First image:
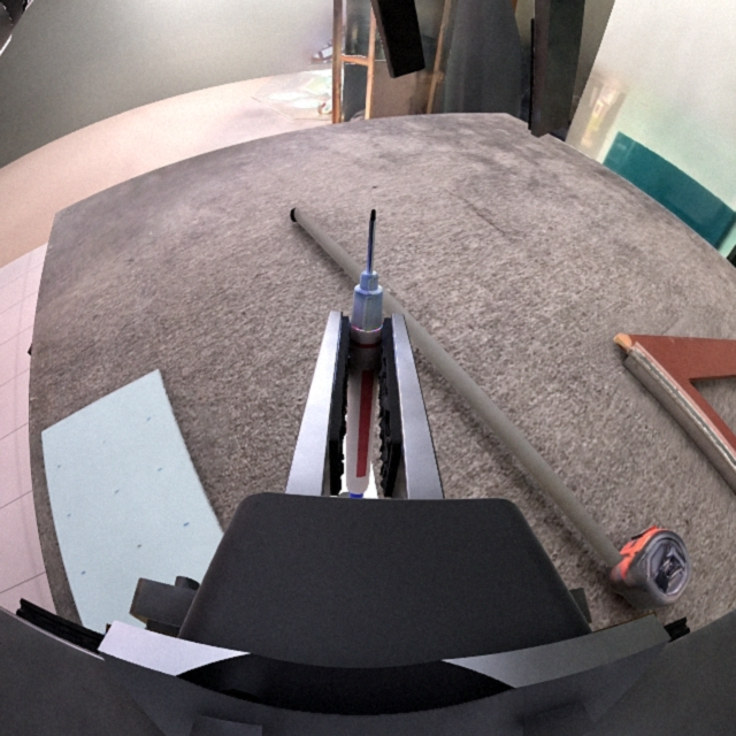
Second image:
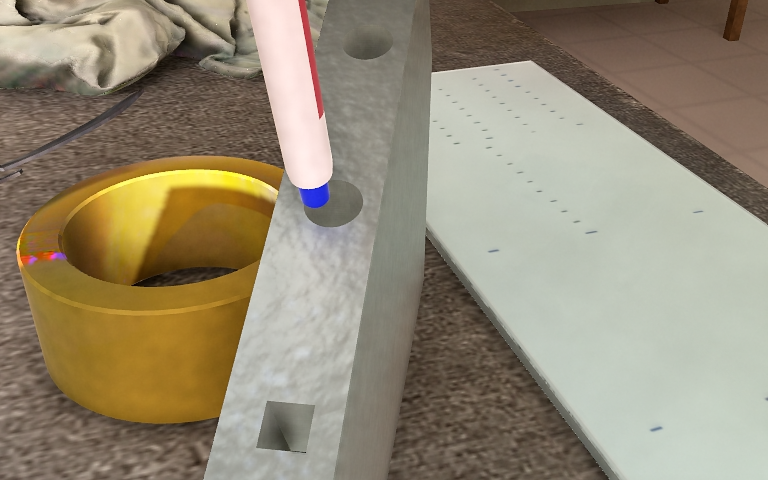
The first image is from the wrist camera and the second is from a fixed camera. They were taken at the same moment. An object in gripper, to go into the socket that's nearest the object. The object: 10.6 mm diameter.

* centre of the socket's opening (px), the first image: (349, 502)
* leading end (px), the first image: (356, 496)
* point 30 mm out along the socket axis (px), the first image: (349, 457)
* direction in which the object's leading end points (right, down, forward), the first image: [-0.05, 0.81, 0.58]
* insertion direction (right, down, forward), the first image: [-0.04, 0.86, 0.50]
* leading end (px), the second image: (315, 199)
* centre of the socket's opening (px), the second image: (333, 203)
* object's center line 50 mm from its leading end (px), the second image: (279, 15)
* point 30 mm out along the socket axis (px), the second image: (313, 113)
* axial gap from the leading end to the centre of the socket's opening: 2.8 mm
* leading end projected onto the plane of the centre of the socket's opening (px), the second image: (317, 206)
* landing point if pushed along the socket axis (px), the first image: (356, 500)
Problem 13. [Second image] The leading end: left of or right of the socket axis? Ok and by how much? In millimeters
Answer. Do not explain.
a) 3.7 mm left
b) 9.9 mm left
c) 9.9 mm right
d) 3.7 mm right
a
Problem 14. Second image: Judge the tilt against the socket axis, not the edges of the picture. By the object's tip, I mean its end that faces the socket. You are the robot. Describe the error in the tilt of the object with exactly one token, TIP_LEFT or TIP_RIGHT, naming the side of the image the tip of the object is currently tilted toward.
TIP_LEFT
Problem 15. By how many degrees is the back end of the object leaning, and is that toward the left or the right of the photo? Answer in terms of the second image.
2°, toward the right.
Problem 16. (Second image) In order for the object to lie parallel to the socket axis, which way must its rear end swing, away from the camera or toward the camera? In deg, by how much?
toward, 5°
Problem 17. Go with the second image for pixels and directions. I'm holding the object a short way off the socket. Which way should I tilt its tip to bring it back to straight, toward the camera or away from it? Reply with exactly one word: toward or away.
away
